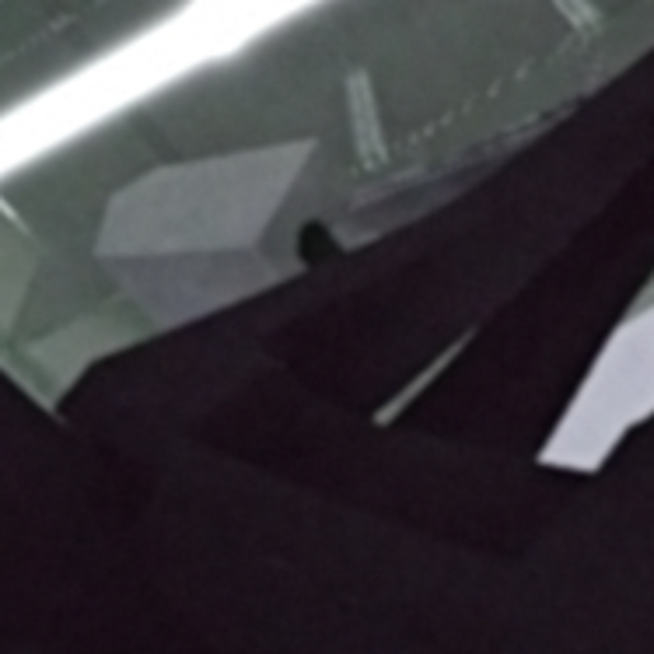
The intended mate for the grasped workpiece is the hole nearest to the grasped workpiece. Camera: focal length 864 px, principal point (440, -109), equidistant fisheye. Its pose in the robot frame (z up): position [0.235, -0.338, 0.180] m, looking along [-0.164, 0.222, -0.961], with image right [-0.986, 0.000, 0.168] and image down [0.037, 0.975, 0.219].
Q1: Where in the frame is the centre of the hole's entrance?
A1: (323, 254)
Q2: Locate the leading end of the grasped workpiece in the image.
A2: (331, 227)
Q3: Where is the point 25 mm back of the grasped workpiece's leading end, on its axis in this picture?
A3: (492, 162)
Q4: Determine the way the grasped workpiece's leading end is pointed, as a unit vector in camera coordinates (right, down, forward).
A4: [-0.88, 0.45, 0.17]
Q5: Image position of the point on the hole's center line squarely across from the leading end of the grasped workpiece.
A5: (339, 253)
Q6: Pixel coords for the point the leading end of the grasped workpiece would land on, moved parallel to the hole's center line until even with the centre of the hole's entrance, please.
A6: (315, 229)
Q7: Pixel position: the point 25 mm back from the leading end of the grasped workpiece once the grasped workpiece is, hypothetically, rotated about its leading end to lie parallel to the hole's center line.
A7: (482, 205)
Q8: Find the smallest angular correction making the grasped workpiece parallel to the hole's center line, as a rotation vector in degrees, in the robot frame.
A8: [-9, 17, 1]
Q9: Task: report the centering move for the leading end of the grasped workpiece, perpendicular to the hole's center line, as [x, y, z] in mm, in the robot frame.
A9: [-0.8, 3.5, 1.6]
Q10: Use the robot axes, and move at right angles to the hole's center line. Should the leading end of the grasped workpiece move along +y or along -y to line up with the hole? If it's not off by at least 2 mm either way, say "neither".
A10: +y
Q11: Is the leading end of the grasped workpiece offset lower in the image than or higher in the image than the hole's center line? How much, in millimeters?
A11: higher, 3.8 mm
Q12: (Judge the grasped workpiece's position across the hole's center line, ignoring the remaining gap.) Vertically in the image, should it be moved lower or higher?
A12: Lower
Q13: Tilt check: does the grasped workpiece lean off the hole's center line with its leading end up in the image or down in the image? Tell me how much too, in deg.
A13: down, 13°
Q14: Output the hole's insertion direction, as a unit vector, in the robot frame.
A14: [0.73, 0.42, -0.53]
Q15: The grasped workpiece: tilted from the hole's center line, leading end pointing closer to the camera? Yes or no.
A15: yes
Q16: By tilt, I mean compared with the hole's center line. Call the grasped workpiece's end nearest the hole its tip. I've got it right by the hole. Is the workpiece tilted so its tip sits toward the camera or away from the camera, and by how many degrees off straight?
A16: Tip toward the camera, 15°
